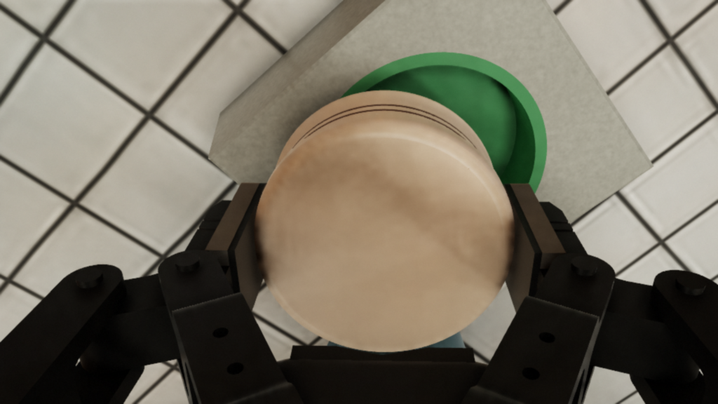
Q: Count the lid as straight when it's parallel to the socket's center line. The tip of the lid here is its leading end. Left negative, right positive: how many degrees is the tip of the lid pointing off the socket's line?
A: 5°
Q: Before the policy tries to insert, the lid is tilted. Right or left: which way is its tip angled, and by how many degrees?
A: Right, 5 degrees
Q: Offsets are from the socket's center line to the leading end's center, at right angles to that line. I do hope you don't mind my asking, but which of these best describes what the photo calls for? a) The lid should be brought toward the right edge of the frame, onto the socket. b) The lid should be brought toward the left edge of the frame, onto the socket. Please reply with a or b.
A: a
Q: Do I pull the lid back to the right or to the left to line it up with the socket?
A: right
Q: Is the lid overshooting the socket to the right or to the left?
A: left
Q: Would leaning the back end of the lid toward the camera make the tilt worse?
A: Yes
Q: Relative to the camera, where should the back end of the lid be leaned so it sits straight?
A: Away from the camera
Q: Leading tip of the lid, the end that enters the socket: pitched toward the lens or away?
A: Away
